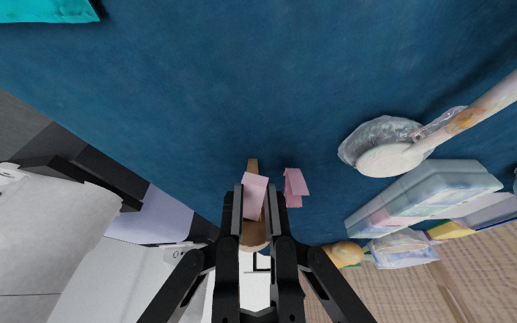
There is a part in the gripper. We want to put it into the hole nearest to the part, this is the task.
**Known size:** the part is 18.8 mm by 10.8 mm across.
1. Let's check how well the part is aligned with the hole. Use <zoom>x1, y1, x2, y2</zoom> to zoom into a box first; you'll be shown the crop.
<zoom>180, 180, 280, 280</zoom>
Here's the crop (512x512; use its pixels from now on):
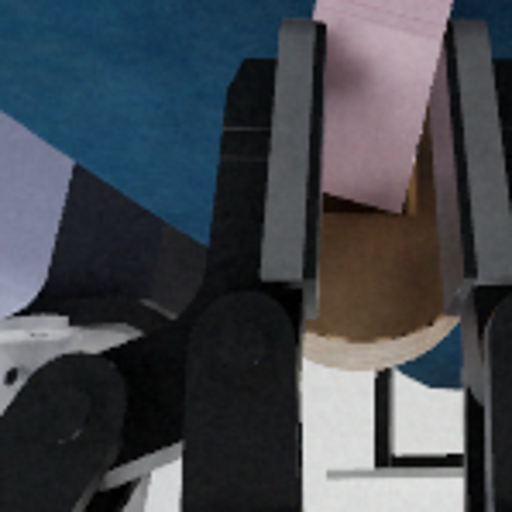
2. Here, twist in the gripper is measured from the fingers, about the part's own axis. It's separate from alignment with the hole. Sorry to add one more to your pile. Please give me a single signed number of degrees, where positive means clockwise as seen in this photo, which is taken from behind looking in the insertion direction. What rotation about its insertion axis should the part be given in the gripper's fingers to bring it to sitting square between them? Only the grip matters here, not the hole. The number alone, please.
-16.3
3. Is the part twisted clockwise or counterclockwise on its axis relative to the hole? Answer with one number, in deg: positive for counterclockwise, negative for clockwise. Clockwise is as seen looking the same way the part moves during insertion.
-14.3
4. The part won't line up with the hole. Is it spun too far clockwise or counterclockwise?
It's spun 14.3° too far clockwise.
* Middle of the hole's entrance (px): [365, 180]
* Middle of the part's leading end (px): [365, 177]
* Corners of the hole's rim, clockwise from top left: [315, 146], [416, 148], [416, 215], [310, 212]
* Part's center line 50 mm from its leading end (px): [376, 79]
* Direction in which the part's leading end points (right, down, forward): [-0.07, 0.59, 0.80]
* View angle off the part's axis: 18.6 deg
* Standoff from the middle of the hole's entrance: 0.5 mm
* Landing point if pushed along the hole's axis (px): [365, 178]
